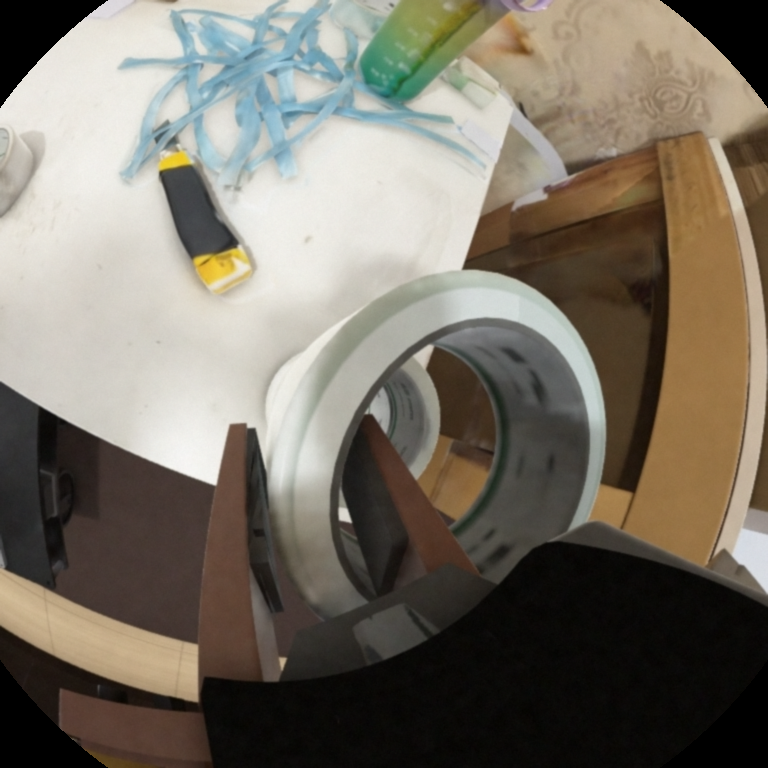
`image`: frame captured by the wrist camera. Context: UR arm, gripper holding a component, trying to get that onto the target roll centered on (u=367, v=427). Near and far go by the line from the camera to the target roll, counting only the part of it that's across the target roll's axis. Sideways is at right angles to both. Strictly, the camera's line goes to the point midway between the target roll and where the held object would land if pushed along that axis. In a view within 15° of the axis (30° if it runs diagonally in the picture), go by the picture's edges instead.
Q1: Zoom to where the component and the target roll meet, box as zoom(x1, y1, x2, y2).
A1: zoom(60, 210, 520, 670)
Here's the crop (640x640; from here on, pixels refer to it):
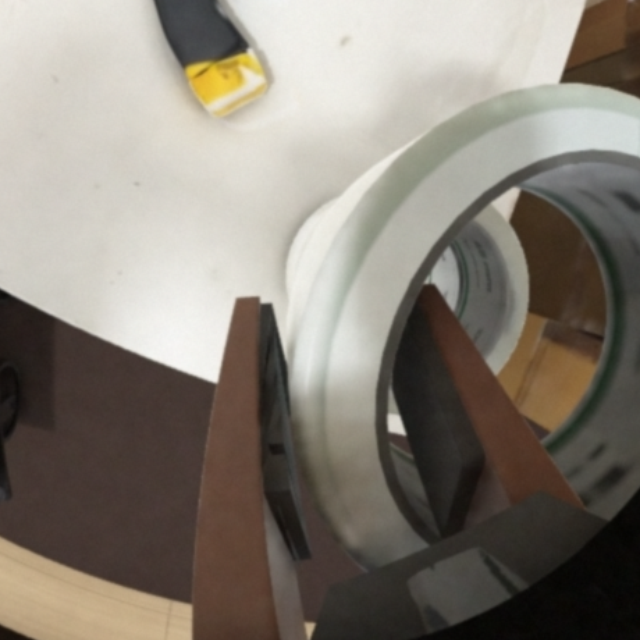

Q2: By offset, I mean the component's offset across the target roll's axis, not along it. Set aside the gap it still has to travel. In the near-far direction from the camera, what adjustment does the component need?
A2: Move it farther from the camera.

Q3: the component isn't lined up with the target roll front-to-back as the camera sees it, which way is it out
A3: forward, toward the camera

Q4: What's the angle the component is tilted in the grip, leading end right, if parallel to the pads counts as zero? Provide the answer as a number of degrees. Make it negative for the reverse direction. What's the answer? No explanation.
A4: -2

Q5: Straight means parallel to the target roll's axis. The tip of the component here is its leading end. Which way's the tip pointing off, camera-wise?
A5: Away from the camera.
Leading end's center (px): [492, 334]
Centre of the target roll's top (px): [428, 303]
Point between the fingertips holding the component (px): [339, 350]
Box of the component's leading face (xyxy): [286, 132, 637, 505]
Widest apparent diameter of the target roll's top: 240 px
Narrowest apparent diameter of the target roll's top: 221 px
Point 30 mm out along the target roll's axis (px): [459, 317]
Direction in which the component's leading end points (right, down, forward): [-0.36, -0.03, 0.93]
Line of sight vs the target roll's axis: 25°
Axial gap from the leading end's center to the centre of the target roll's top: 79 mm
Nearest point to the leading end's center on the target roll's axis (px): [536, 353]
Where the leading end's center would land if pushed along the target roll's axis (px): [395, 287]
